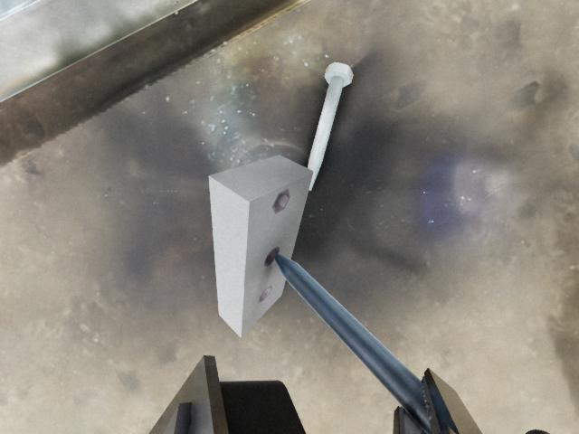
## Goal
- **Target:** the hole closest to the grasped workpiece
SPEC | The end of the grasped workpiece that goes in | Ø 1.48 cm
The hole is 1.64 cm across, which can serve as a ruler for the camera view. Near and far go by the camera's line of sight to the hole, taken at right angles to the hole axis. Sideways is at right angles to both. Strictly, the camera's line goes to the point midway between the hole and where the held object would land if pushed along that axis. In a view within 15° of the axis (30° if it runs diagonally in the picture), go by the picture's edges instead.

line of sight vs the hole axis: 68 deg
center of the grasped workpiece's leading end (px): (276, 255)
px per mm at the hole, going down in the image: 1.2
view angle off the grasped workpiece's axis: 54 deg

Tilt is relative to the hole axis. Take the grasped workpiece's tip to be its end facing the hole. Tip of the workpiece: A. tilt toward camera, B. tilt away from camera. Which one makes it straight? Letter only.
A

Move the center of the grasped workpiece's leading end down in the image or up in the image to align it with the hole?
down

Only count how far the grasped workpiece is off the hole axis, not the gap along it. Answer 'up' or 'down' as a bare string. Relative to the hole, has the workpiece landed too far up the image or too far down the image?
up
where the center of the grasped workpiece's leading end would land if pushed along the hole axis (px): (272, 252)
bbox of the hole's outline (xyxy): [265, 248, 278, 264]

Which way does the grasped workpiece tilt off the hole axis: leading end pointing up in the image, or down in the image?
up
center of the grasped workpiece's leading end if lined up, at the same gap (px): (275, 259)
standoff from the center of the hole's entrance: 4.4 mm

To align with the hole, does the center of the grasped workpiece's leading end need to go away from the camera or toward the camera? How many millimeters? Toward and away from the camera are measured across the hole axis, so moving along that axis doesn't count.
Hard to tell from this view: somewhere between 3.0 mm away and 13.0 mm away. A closer look or another angle would help.
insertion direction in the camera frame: [-0.77, -0.48, 0.41]
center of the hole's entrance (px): (272, 256)
